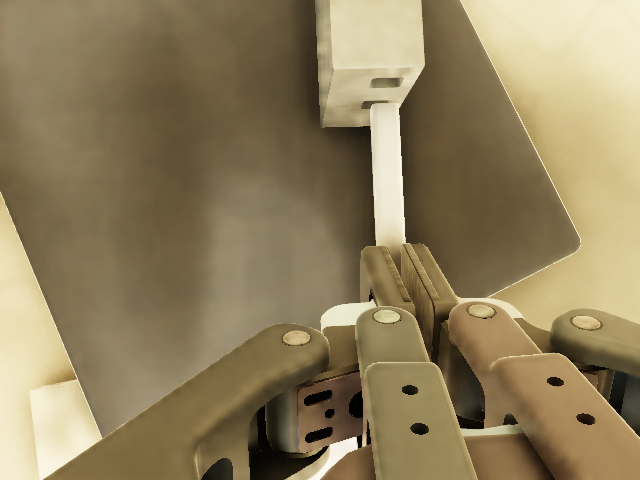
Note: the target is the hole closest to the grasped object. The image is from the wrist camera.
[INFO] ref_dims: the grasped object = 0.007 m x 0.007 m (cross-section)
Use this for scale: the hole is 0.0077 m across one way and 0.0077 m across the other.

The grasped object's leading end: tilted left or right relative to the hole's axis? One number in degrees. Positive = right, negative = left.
0
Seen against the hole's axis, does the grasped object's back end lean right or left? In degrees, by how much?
0°
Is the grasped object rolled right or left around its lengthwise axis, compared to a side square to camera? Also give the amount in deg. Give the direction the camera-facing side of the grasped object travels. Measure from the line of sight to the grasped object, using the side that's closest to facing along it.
9° right
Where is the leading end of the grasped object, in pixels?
(384, 107)
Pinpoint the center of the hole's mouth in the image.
(375, 104)
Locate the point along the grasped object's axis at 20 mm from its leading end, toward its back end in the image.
(387, 181)
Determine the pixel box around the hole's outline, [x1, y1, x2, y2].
[359, 100, 392, 109]
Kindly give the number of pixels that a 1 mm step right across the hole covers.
3.8
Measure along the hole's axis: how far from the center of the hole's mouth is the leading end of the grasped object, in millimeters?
0.8 mm
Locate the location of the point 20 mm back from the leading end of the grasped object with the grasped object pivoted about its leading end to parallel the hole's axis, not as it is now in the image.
(387, 181)
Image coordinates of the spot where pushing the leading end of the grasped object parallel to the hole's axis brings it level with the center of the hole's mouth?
(383, 104)
